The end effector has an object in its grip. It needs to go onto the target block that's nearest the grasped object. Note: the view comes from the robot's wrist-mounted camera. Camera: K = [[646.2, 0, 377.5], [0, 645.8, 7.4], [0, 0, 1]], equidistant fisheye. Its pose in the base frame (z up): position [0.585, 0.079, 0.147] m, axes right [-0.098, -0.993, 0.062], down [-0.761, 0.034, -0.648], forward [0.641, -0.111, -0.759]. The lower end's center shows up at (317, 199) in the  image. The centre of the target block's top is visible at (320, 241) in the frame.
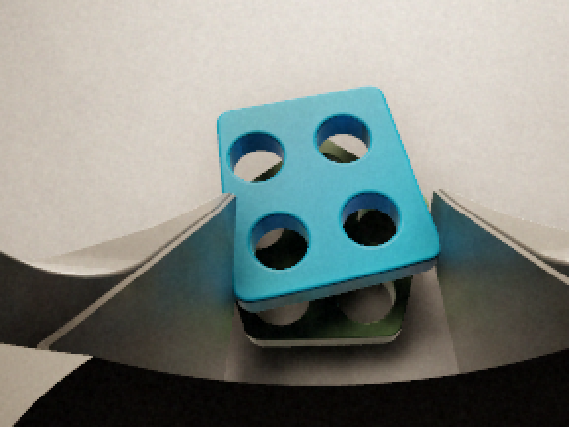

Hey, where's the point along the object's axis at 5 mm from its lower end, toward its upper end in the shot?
(316, 190)
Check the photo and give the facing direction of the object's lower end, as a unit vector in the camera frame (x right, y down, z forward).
[-0.05, 0.66, 0.75]
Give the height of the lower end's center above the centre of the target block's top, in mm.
6 mm
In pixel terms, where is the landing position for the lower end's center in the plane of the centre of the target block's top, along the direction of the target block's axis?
(317, 209)
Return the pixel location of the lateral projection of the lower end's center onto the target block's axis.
(320, 232)
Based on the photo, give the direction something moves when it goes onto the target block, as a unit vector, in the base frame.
[0.00, 0.00, -1.00]
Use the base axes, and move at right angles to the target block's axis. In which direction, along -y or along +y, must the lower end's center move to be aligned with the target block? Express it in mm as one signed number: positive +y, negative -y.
0
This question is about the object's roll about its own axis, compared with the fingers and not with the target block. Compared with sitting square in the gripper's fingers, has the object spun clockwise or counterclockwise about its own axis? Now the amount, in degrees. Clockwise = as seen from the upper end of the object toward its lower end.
counterclockwise, 12.8°
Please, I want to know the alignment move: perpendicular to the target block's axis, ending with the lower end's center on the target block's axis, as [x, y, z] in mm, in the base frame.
[-7.9, -0.3, 0.0]
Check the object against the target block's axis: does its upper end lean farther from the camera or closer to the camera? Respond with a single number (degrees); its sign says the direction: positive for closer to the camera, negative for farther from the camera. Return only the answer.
-0.6
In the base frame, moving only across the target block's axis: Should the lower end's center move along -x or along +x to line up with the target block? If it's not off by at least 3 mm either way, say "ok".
-x
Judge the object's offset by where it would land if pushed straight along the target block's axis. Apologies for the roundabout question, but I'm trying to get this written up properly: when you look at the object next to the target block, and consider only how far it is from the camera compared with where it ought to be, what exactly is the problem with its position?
It's too far from the camera
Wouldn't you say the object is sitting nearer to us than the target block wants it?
No
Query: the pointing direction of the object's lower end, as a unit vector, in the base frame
[-0.01, -0.01, -1.00]
